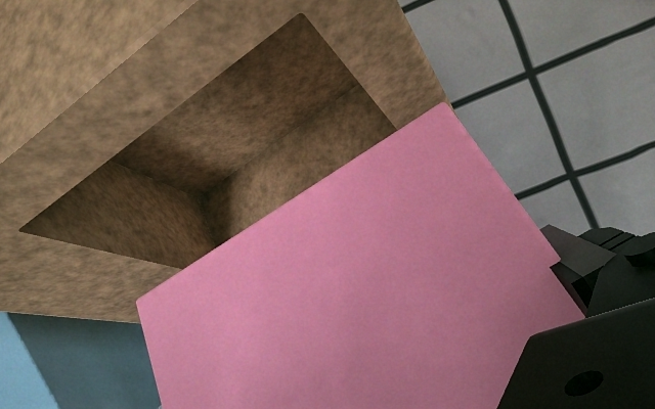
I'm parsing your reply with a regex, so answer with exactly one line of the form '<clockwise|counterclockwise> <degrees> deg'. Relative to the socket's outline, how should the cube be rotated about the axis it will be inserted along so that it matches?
counterclockwise 3.6 deg
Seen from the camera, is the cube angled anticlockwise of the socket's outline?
No
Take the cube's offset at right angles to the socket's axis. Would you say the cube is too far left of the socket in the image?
No
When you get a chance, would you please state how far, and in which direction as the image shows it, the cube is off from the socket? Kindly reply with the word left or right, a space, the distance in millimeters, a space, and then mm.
right 14.1 mm
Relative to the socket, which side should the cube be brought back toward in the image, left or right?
Left
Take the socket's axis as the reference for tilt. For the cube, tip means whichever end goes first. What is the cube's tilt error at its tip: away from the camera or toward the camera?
The tip is off by 2.7° away from the camera.
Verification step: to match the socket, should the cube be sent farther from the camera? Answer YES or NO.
NO
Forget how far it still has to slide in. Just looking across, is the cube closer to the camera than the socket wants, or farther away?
farther away
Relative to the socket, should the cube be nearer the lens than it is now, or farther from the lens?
Nearer
